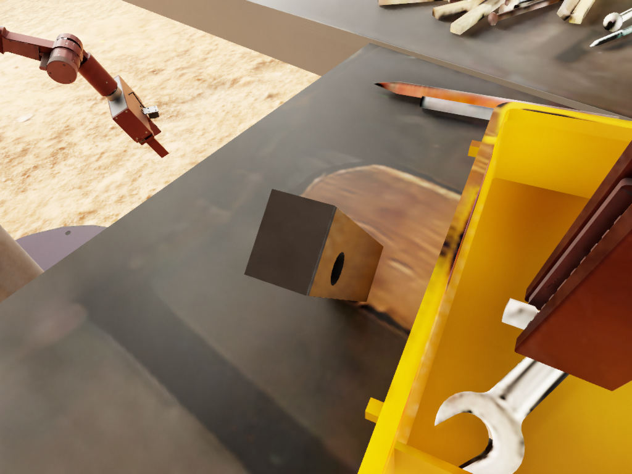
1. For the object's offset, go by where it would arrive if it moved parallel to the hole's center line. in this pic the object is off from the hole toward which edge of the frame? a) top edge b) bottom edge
a

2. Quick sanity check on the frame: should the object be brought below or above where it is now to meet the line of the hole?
Below

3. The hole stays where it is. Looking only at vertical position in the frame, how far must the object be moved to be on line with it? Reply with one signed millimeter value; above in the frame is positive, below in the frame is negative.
-2.8 mm

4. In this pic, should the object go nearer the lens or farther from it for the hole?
Farther
